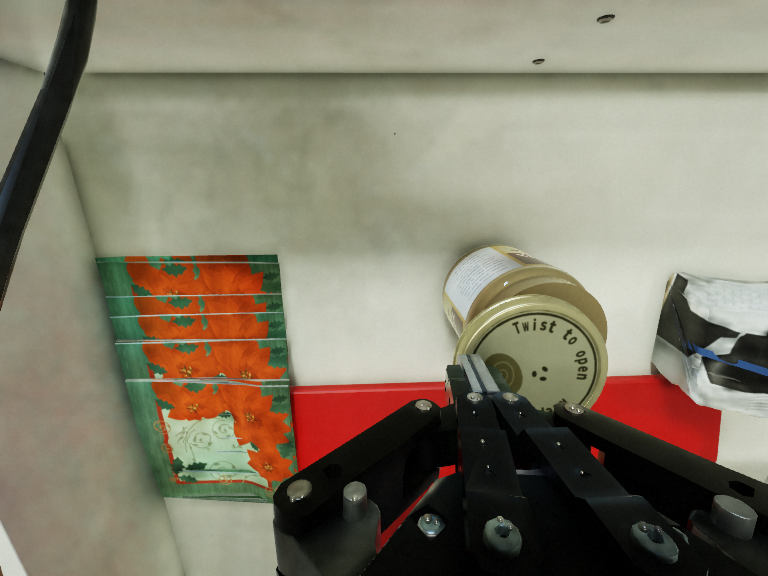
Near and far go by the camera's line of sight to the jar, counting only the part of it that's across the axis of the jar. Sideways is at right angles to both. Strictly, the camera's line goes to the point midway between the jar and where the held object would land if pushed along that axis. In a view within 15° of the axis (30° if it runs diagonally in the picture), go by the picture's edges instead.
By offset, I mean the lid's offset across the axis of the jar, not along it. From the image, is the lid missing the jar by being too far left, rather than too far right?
Yes

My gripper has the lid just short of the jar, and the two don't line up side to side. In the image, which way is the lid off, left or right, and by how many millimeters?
Left, 14.4 mm

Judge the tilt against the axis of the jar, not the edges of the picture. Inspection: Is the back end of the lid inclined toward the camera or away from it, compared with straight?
The back end is inclined 6.6° toward the camera.

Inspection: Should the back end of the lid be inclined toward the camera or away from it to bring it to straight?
The back end should be inclined 6.6° away from the camera.
